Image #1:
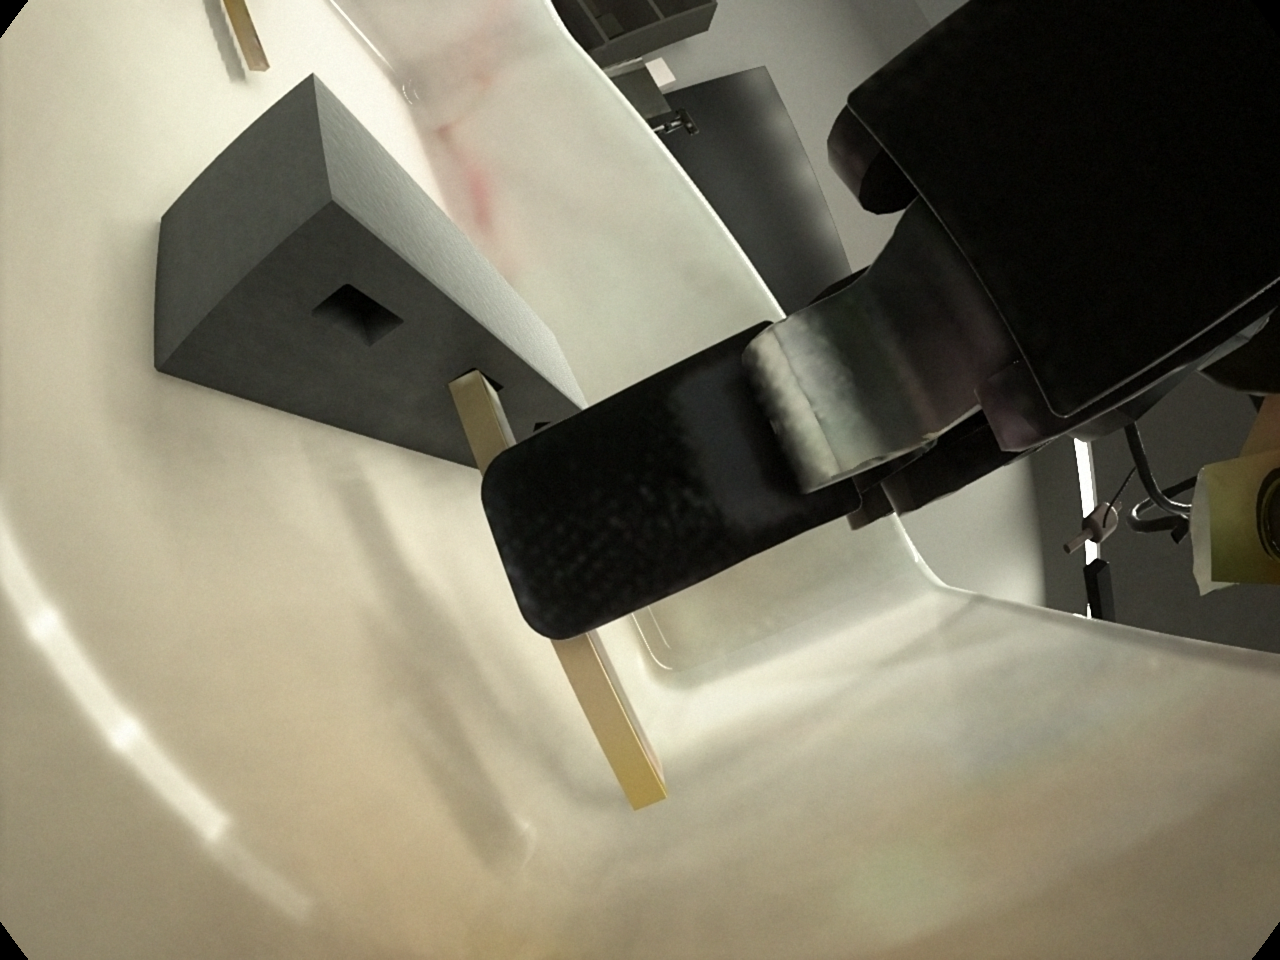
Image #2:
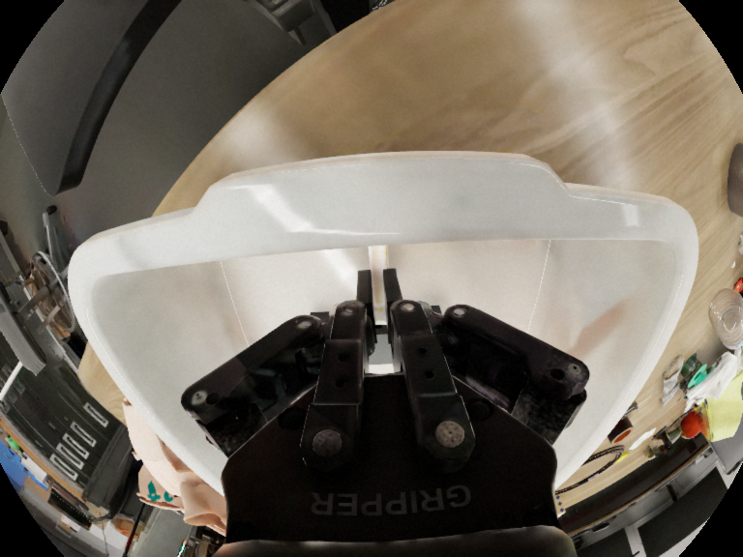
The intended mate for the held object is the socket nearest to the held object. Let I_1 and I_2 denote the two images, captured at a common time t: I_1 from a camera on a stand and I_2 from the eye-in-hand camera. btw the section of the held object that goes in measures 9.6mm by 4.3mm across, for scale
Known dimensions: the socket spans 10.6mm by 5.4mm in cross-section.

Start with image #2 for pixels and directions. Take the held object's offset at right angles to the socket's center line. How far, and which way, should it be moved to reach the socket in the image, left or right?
6.1 mm left

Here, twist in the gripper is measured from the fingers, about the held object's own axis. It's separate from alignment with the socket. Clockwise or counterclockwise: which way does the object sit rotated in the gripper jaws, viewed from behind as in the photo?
Clockwise

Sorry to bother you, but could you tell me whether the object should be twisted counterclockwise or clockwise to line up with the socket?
Counterclockwise

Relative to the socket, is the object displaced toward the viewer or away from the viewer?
Toward the viewer
